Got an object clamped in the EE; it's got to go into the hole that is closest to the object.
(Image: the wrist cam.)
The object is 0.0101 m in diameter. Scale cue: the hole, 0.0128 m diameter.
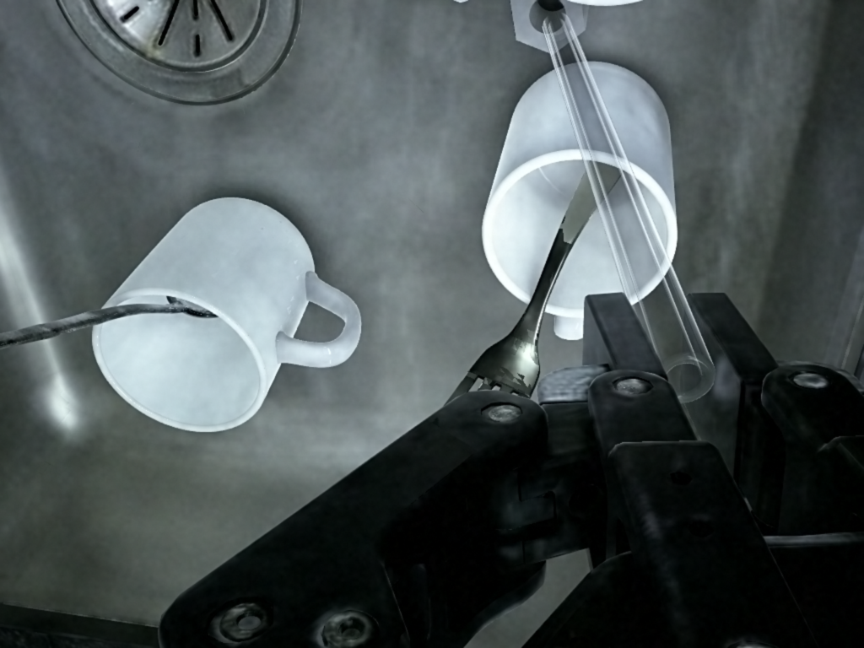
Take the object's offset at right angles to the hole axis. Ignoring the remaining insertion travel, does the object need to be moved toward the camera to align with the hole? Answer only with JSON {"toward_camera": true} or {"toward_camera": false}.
{"toward_camera": true}
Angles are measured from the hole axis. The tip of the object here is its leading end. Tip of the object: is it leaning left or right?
Left.
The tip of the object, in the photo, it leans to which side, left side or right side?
left
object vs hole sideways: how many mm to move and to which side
4.1 mm, left
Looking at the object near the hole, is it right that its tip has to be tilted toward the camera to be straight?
Yes
